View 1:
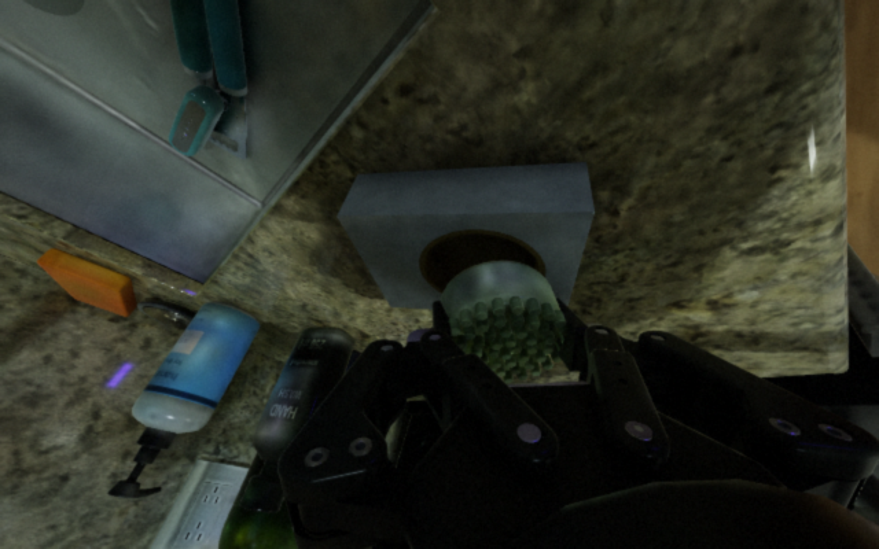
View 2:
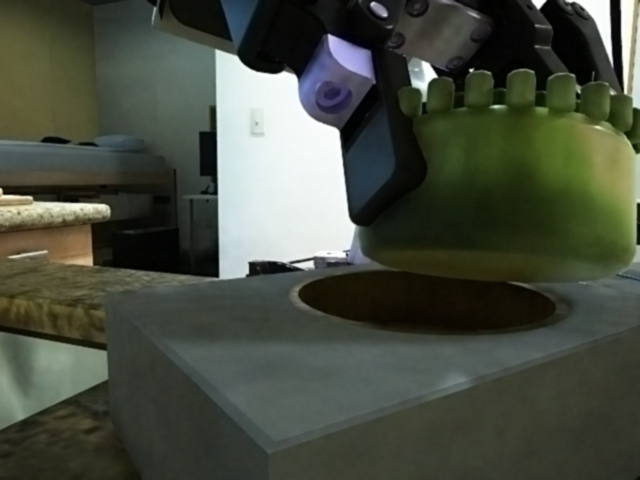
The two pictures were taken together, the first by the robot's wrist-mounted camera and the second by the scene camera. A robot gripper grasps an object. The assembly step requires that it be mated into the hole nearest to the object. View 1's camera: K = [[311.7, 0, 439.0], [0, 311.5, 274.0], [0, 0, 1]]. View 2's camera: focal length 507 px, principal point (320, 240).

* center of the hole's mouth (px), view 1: (480, 273)
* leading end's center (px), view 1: (493, 298)
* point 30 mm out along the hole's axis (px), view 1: (474, 322)
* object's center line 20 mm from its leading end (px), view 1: (499, 327)
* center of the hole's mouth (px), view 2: (420, 293)
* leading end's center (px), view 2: (484, 269)
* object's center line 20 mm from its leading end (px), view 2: (488, 187)
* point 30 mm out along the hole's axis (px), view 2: (424, 173)
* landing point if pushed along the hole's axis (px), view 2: (482, 301)
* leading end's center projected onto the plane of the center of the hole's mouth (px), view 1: (494, 287)
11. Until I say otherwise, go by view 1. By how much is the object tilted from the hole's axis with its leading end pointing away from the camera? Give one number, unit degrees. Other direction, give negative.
12
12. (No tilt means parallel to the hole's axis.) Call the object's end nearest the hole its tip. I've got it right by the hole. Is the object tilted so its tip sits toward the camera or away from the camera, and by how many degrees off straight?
Tip away from the camera, 12°
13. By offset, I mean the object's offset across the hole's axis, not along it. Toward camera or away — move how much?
12.5 mm toward the camera.
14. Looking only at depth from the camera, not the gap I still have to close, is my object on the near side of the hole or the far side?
It's on the far side.
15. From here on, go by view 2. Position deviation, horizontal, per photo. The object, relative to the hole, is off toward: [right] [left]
Right
